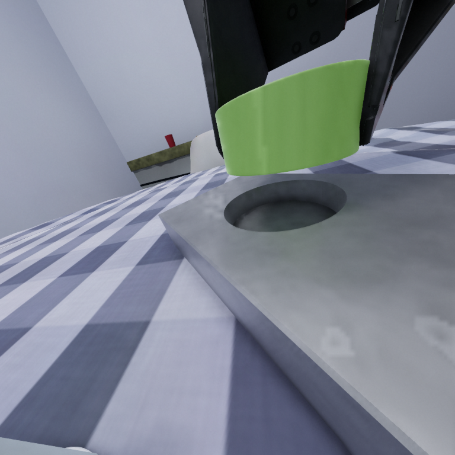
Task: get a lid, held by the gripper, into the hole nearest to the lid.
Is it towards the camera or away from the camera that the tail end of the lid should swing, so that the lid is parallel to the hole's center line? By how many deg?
towards, 3°
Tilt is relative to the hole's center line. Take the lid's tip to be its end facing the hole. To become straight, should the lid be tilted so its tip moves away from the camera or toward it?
It should be tilted so its tip moves away from the camera.
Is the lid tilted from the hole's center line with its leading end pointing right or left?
left
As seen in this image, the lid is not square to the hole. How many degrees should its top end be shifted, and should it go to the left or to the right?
3 degrees, to the left
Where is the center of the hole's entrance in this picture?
(277, 199)
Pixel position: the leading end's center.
(283, 160)
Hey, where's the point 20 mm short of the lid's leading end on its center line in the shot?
(281, 102)
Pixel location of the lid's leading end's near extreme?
(287, 172)
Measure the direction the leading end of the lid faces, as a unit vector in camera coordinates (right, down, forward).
[0.21, 0.86, 0.46]
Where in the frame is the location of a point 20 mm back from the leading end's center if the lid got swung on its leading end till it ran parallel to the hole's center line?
(278, 103)
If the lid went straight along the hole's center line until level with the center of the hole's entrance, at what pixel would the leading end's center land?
(286, 196)
